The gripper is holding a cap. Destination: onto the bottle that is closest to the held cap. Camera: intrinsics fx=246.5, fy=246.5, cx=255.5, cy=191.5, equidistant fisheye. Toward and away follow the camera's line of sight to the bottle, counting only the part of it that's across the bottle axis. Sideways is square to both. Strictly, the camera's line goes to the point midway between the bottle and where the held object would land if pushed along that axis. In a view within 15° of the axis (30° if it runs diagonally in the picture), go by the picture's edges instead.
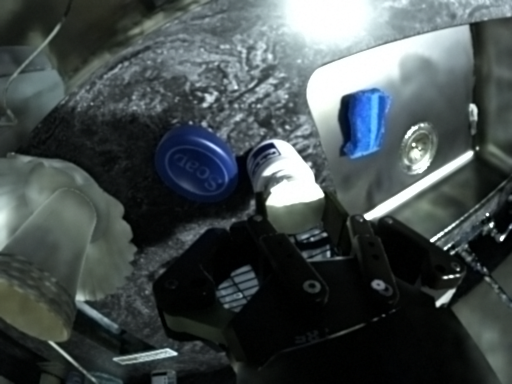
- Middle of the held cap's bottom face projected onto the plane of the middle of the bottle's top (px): [290, 198]
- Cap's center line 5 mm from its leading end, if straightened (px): [295, 208]
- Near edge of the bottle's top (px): [280, 179]

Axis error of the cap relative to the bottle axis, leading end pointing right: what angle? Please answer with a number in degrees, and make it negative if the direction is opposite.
6

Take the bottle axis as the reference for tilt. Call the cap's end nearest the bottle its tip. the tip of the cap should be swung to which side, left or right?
left

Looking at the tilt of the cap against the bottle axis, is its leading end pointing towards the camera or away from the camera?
Away

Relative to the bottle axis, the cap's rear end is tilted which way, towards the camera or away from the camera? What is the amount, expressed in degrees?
Towards, 5°
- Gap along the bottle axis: 8 mm
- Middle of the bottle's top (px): [291, 198]
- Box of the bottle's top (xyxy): [266, 176, 314, 218]
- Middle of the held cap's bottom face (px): [293, 204]
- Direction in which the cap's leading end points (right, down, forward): [-0.04, -0.50, 0.86]
